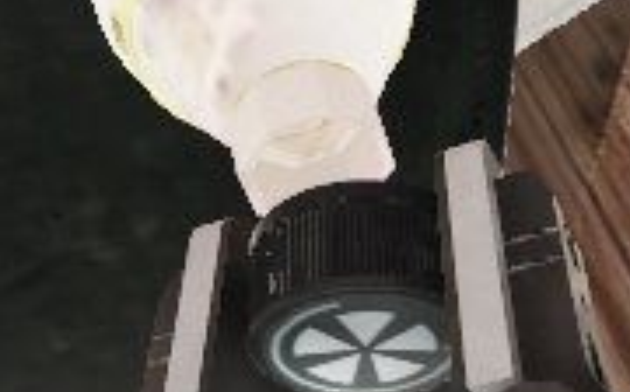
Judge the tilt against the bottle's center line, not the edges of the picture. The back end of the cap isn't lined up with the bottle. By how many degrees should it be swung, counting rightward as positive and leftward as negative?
+13°
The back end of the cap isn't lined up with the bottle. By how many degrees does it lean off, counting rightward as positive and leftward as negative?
-13°
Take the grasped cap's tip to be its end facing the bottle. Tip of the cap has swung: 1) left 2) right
2
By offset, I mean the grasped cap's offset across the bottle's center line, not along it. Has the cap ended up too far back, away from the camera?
No
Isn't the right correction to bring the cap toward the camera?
No
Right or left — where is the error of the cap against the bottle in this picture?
Right
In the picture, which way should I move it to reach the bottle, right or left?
left
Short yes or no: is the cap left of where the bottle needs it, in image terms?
No
